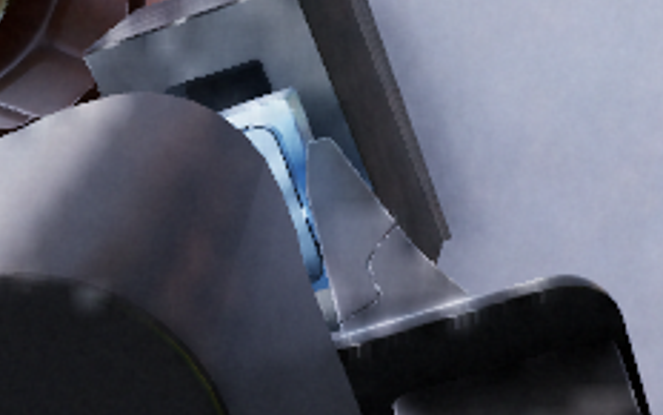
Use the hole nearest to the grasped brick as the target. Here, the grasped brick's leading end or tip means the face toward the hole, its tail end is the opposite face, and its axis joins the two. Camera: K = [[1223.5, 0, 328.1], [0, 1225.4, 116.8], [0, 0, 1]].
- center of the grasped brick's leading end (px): [282, 190]
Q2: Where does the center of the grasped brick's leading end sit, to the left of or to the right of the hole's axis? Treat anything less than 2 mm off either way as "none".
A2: right
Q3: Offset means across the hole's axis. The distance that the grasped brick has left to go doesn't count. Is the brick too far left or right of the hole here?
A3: right
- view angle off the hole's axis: 28°
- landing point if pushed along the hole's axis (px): [289, 178]
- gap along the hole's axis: 4.9 mm
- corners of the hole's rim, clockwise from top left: [162, 89], [259, 58], [333, 236], [238, 262]
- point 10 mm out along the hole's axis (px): [232, 187]
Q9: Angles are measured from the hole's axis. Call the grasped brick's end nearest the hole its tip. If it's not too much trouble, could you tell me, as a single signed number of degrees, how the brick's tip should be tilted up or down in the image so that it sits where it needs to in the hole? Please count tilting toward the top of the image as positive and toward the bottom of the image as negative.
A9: +11°
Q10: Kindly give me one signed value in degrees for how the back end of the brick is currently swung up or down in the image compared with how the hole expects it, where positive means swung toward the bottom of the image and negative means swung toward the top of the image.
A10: -11°
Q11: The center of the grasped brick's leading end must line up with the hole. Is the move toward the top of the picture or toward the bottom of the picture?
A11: up
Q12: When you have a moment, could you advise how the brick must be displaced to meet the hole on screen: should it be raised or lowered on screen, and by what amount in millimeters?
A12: Raised, 2.1 mm
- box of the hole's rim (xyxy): [162, 58, 333, 262]
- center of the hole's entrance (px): [248, 163]
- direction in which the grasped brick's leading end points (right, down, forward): [0.11, -0.18, 0.98]
